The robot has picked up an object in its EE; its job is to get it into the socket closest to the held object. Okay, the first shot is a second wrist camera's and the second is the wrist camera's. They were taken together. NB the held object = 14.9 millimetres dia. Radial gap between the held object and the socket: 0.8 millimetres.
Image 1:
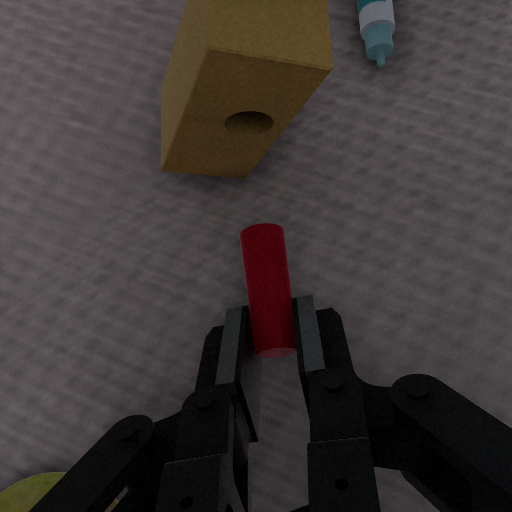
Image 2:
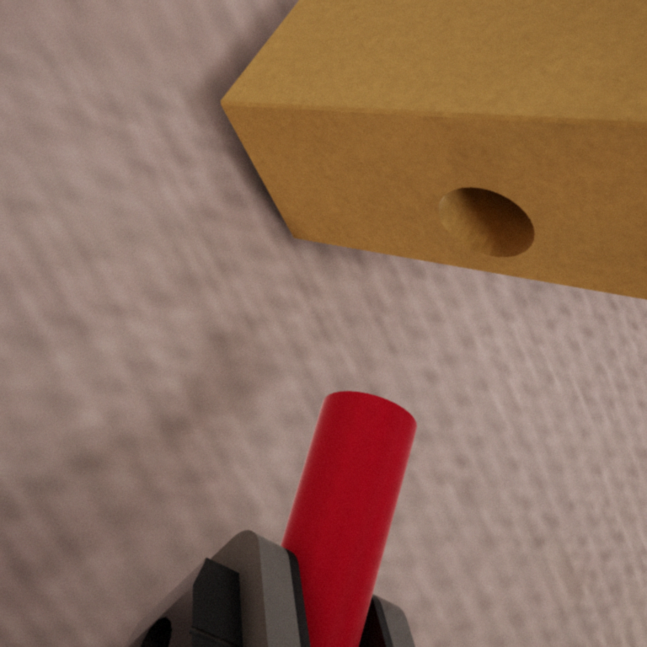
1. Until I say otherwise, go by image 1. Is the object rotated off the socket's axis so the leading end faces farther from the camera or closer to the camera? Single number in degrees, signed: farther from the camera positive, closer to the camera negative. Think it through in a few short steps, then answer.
If it were straight, the object would be seen about 74° from end-on
It's seen about 63° from end-on
Its back end leans 74 - 63 = 11° closer to the camera, so its leading end points farther from the camera
So: 11

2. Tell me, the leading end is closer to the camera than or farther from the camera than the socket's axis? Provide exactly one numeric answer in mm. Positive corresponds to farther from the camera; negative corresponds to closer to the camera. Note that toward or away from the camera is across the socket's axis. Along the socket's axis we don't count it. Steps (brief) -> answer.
Image 1: leading end at [261, 234], socket at [248, 123]
Image 2: leading end at [369, 415], socket at [485, 223]
Let g be the gap along the axis, d the offset away from image 1's camera, and s the offset to the right in image 1
s ≈ 2.7 mm
In image 1 it looks 35.8 mm out along the axis: 0.88 g + 0.48 d = 35.8
In image 2 it looks -2.8 mm across the axis (right is positive): -0.69 d + 0.72 s = -2.8
Solving: g = 36.9 mm, d = 6.9 mm
So: 6.9

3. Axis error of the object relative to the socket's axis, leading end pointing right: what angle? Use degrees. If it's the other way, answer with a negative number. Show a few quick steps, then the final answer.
Leading end at [261, 234]
30 mm back along its center line: [272, 320]
If it were straight, that would be at [265, 324]
The difference has a component of 6.7 px right
At about 3.19 px/mm, that's 6.7 / 3.19 = 2.1 mm
Its back end leans asin(2.1 / 30) = 4° that way, so its leading end points left
So: -4
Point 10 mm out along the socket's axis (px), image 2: [462, 269]
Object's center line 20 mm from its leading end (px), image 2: [334, 541]
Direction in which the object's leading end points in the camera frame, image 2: [0.28, -0.82, 0.51]
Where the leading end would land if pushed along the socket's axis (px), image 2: [459, 238]
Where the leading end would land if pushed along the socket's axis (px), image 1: [257, 133]
